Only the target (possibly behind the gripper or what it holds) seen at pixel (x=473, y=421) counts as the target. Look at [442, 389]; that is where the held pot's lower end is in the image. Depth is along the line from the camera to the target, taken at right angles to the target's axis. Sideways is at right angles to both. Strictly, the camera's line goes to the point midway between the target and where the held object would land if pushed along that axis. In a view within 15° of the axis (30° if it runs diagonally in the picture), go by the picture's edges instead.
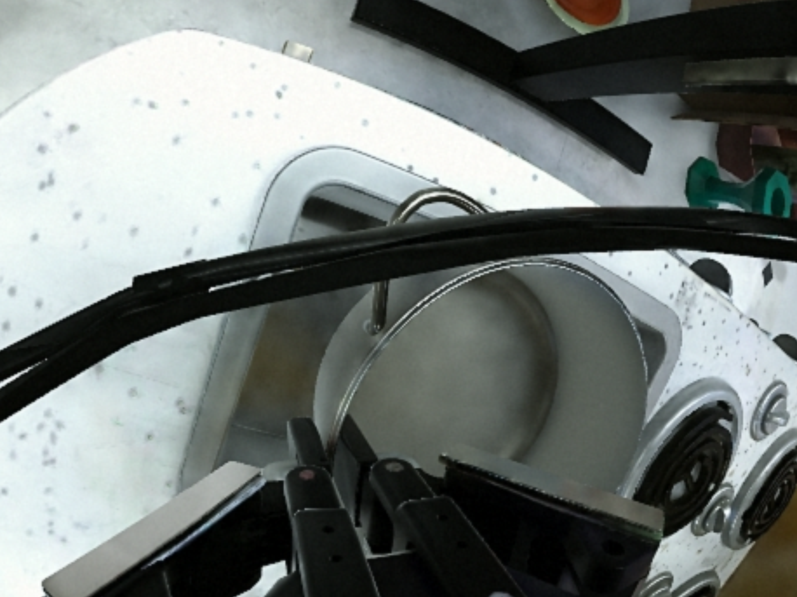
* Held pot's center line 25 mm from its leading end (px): [467, 412]
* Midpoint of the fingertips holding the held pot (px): [320, 439]
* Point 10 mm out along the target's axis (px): [481, 432]

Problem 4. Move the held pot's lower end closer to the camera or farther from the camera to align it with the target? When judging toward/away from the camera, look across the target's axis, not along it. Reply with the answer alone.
Farther

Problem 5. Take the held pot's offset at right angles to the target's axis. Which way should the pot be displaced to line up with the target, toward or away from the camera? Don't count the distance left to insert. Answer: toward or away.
away

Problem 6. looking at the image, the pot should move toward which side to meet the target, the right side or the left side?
the right side

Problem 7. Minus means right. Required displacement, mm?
-1.4 mm
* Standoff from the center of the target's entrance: 0.87 cm

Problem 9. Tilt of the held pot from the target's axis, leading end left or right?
Left

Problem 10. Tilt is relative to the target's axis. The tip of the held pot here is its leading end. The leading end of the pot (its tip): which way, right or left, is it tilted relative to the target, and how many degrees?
Left, 4.1°

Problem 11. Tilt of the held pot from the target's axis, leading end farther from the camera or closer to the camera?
Farther
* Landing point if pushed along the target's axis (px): [435, 381]
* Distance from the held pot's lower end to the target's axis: 3.31 cm
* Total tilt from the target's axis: 5.1°
